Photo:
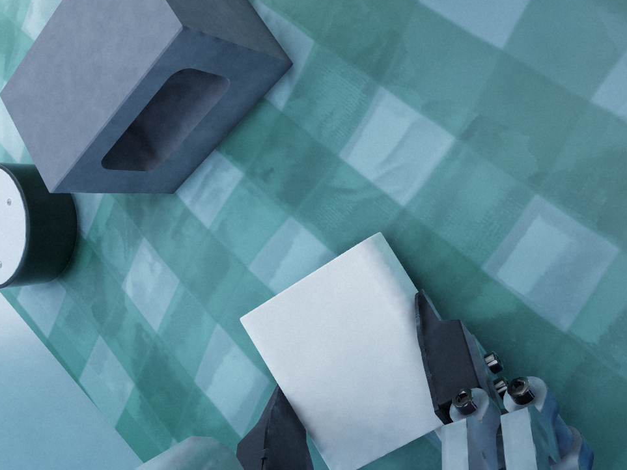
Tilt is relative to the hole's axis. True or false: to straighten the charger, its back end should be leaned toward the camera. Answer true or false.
true
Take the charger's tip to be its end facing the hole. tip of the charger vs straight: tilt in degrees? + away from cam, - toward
-12°
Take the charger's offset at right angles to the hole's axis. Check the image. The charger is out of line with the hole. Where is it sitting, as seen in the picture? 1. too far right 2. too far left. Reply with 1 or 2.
1
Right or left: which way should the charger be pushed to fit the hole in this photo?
It should be pushed to the left.
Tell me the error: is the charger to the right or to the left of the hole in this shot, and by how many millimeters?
To the right, 15.1 millimeters
